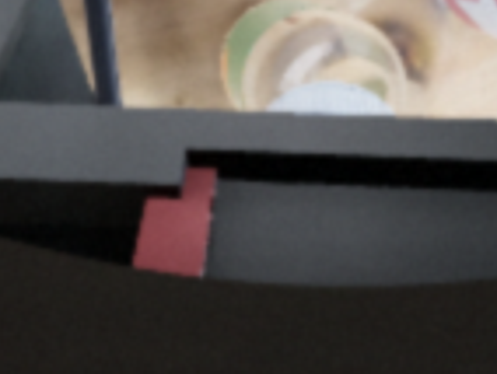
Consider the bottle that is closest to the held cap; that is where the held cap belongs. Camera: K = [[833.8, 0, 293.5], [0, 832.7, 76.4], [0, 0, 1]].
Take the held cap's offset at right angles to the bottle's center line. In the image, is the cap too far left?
Yes
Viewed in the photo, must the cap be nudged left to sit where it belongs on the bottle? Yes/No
No
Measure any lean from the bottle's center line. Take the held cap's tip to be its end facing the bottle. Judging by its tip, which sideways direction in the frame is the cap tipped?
Right
